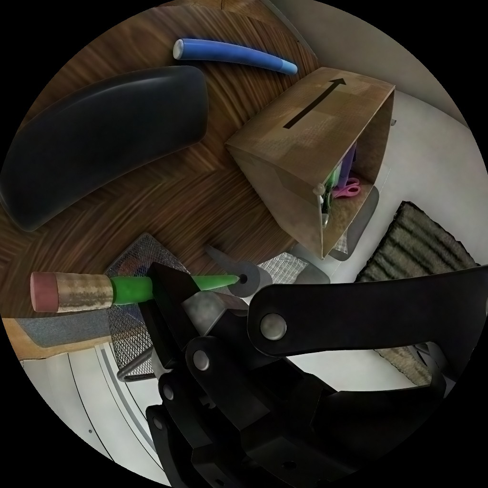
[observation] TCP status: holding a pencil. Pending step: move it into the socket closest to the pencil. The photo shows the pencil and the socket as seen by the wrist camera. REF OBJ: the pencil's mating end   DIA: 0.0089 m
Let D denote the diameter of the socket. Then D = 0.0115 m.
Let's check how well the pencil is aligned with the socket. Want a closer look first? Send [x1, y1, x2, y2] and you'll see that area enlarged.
[200, 250, 300, 350]
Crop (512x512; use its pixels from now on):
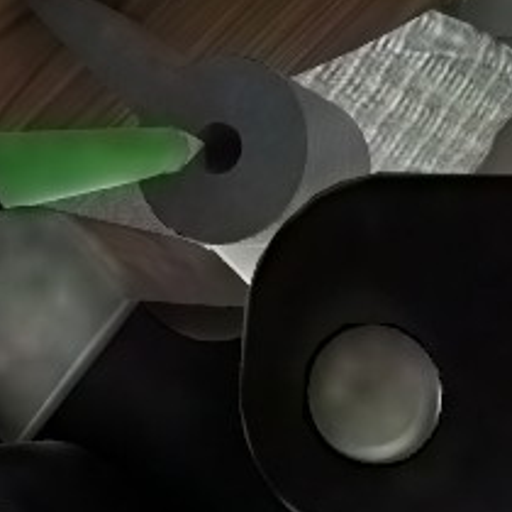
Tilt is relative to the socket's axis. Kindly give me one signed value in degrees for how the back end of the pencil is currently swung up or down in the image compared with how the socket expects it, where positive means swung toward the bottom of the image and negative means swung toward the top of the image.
+6°
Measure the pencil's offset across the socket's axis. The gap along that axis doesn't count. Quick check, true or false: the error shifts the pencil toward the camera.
False
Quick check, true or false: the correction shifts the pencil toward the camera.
True
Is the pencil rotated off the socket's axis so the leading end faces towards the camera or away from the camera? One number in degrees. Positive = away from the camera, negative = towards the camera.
+12
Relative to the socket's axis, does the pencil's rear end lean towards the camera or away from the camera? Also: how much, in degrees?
12° towards
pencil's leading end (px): (201,144)
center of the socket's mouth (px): (217,148)
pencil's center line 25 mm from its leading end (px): (167,149)
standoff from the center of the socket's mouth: 2.6 mm
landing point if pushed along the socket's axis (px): (206,145)
